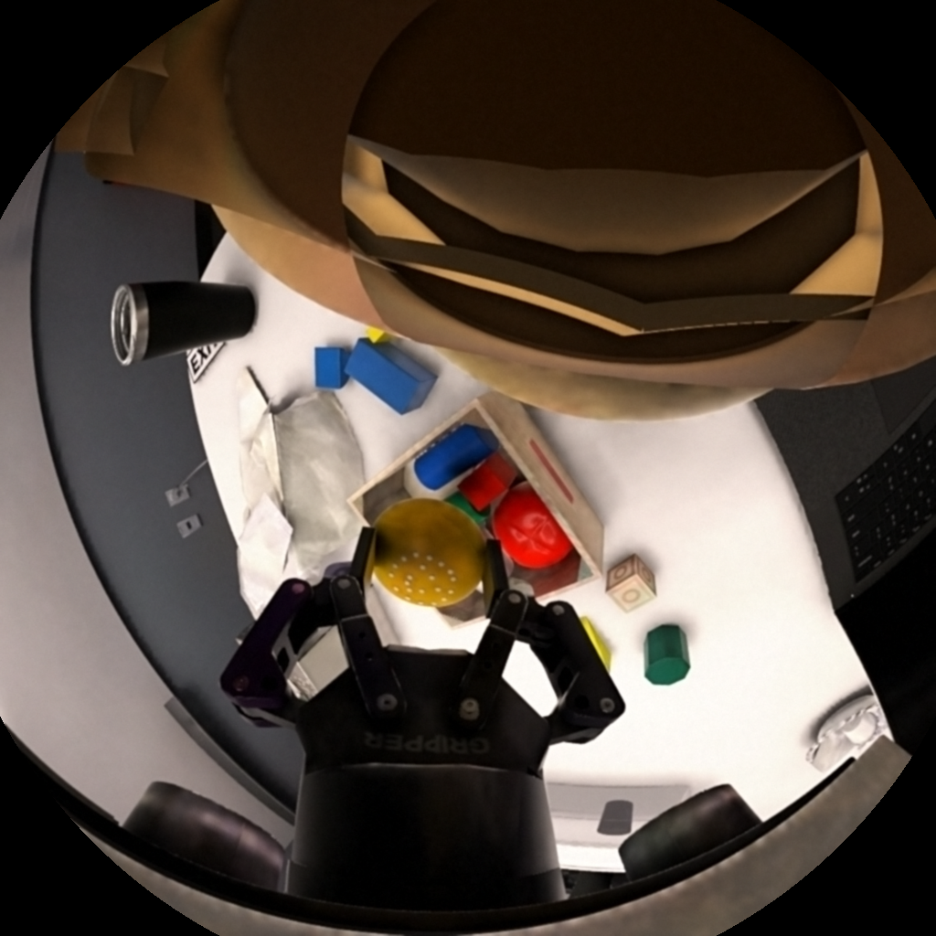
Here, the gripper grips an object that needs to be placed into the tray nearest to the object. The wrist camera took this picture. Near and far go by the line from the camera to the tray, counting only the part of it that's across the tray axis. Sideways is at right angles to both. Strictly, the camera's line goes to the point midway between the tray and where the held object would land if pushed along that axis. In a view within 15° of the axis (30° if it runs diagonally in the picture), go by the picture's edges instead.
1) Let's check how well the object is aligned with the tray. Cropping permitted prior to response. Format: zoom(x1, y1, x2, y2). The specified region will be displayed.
zoom(330, 340, 710, 720)
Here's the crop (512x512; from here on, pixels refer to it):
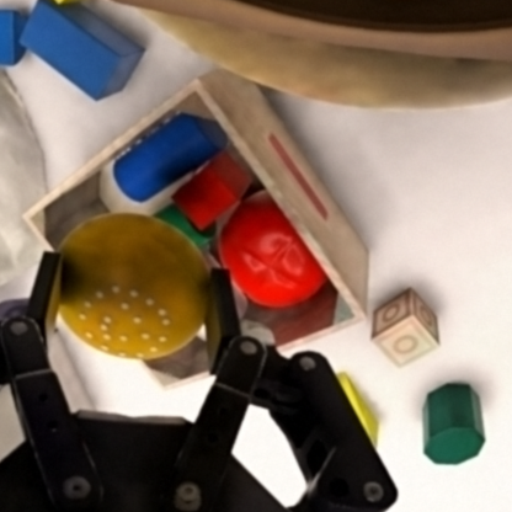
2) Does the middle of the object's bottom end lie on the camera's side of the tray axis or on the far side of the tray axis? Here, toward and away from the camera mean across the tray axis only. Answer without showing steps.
Camera's side
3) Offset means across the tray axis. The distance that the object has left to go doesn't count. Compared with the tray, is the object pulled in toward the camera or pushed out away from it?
Pulled in
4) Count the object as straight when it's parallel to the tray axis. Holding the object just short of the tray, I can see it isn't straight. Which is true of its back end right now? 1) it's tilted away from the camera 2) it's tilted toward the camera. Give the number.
2
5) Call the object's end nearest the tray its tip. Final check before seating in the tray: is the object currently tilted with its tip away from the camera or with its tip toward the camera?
It is tilted with its tip 9° away from the camera.
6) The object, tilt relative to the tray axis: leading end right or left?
Left
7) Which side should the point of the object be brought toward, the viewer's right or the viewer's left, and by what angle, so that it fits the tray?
The viewer's right, 12°
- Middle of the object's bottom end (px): [132, 282]
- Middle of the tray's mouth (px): [177, 266]
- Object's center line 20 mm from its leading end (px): [122, 310]
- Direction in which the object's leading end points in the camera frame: [0.10, -0.34, 0.94]
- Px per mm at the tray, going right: 2.1
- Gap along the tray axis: 35.7 mm
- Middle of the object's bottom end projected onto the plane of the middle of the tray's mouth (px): [165, 243]
